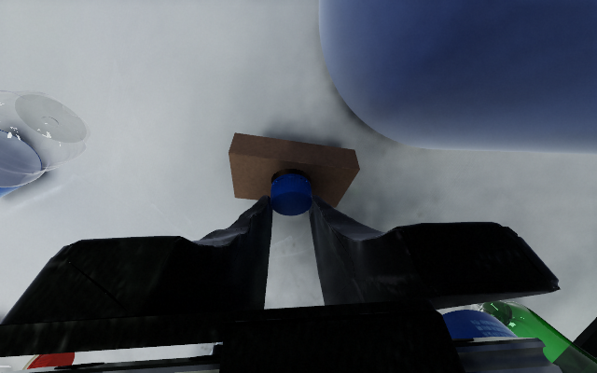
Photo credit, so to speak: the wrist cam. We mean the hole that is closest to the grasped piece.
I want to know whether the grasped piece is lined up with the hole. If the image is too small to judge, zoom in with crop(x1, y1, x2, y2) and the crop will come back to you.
crop(240, 150, 340, 250)
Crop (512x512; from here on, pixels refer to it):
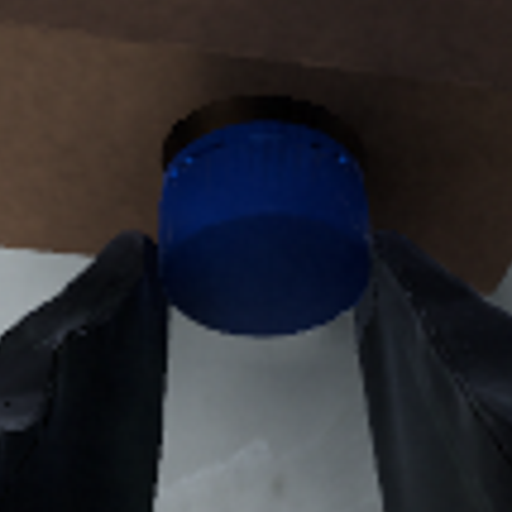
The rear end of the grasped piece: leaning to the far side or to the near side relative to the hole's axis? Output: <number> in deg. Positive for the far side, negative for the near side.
-4.6
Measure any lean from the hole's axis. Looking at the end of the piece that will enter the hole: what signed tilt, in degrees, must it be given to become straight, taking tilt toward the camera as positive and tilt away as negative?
4.6°
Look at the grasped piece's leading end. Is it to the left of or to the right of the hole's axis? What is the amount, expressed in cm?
Left, 0.01 cm
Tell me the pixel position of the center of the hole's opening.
x=264, y=165
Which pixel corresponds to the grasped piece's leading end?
x=263, y=194
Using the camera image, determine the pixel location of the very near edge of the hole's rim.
x=266, y=95
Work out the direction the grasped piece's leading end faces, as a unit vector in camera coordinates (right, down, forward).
[-0.05, -0.74, 0.67]
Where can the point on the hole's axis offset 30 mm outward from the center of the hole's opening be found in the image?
x=259, y=348
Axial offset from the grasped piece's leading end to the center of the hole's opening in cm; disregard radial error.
0.49 cm
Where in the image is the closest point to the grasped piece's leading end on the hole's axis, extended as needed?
x=263, y=192
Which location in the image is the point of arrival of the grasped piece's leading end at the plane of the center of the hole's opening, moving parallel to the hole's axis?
x=264, y=168
